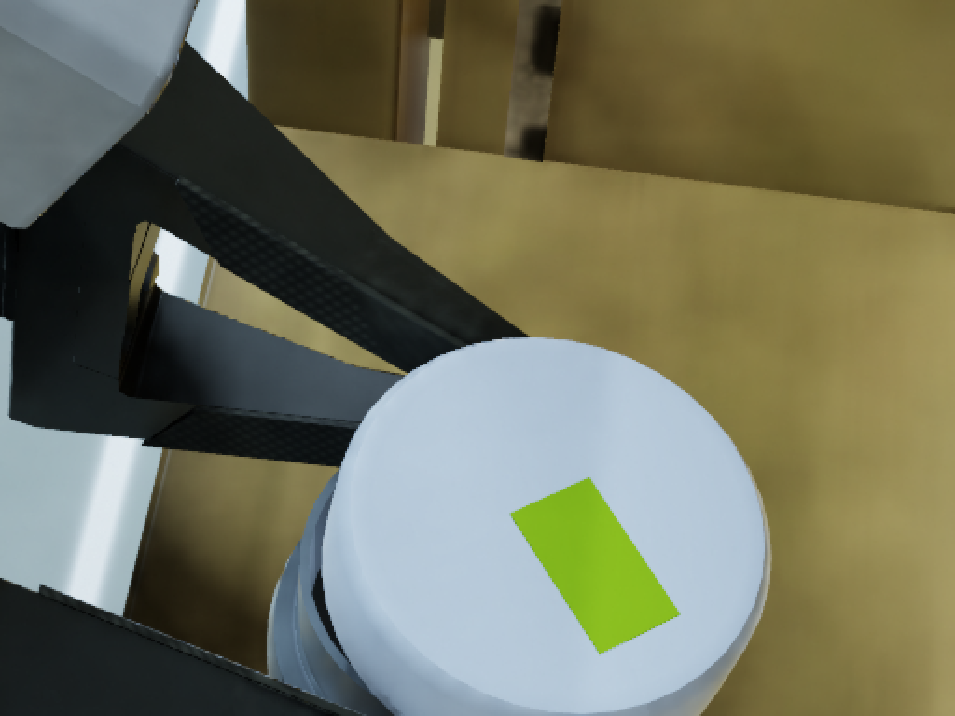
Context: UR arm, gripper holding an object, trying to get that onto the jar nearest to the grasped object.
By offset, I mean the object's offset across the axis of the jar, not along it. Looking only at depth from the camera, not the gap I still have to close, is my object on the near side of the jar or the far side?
It's on the near side.
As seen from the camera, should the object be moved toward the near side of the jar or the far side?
far
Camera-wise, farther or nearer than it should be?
Nearer
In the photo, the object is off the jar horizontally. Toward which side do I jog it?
The left side
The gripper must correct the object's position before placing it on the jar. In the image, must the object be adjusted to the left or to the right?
To the left
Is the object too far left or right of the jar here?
right
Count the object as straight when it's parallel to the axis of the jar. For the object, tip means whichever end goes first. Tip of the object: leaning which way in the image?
Left
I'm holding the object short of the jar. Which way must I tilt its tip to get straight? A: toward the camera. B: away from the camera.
A
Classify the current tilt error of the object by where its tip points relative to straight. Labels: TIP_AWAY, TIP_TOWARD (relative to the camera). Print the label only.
TIP_AWAY
